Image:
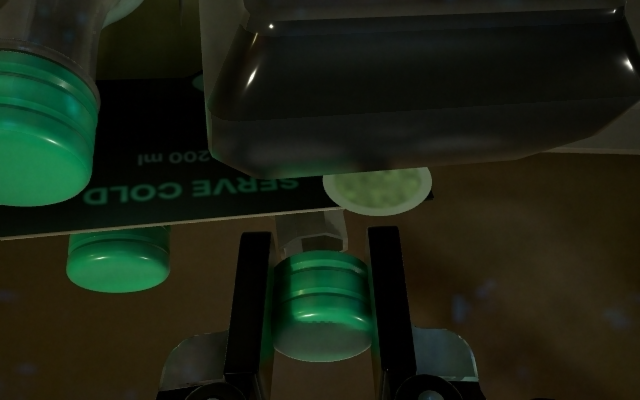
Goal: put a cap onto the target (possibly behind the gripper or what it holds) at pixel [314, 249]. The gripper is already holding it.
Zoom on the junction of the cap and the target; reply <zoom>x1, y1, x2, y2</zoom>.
<zoom>160, 160, 400, 400</zoom>
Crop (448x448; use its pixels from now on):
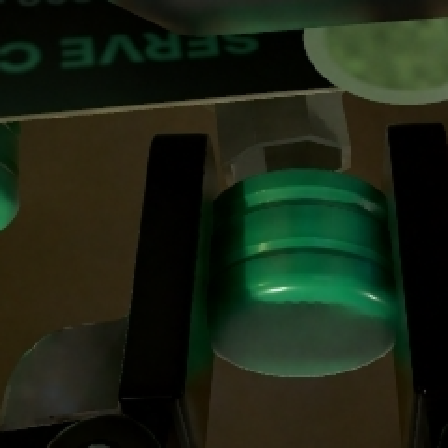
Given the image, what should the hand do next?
Swing the cap's rear end 6.2° to the right and 12.6° further from the camera, pivoting on its leading end. Shift the cap 9.4 mm further from the camera. Then slide it straight on.
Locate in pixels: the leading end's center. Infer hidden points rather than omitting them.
(300, 222)
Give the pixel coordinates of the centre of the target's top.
(287, 166)
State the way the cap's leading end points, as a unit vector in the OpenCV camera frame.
[-0.02, -0.75, 0.66]
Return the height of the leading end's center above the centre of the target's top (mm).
12.3 mm
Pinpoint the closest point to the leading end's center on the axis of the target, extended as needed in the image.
(299, 245)
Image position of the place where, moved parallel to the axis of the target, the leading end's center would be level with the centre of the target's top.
(287, 139)
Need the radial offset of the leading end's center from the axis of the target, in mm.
9.4 mm
